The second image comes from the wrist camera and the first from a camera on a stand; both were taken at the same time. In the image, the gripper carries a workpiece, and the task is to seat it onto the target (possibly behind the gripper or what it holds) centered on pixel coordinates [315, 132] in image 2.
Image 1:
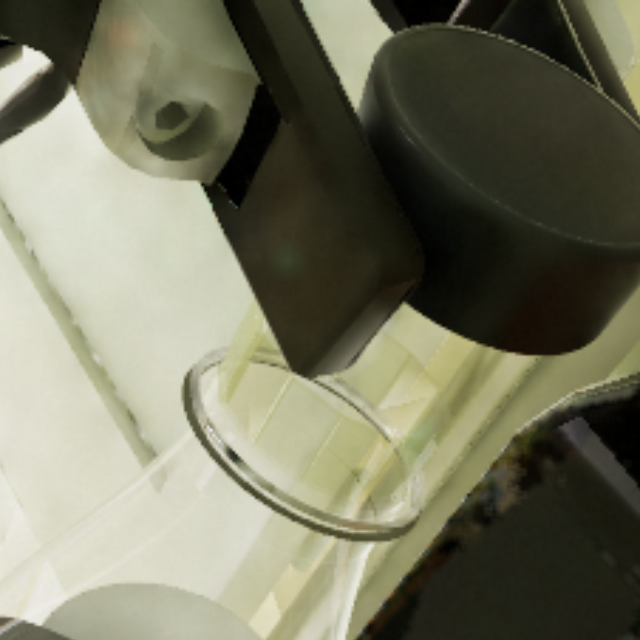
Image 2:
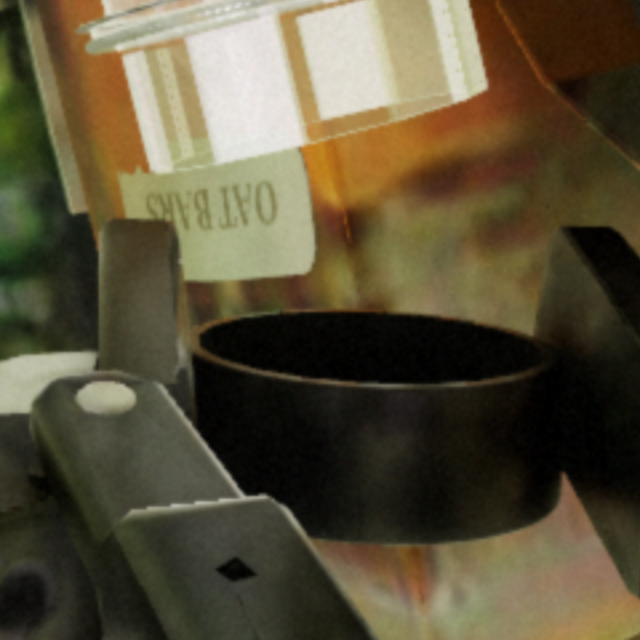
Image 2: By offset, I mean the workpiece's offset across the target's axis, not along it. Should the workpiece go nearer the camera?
Yes
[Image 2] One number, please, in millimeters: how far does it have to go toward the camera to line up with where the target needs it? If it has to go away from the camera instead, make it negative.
+5 mm
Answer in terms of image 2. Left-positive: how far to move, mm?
1 mm
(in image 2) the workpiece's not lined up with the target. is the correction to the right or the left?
to the left
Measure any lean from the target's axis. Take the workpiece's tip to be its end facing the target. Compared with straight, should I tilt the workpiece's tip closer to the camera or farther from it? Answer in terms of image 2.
Farther from the camera.
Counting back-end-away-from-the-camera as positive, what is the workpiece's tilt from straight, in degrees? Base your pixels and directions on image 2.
2 degrees
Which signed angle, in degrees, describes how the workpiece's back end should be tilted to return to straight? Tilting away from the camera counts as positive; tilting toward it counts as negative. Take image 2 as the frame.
-2°
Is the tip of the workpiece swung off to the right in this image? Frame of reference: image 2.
Yes.
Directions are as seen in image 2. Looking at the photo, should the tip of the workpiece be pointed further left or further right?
It should be pointed further left.
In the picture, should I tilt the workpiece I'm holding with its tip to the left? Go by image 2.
Yes
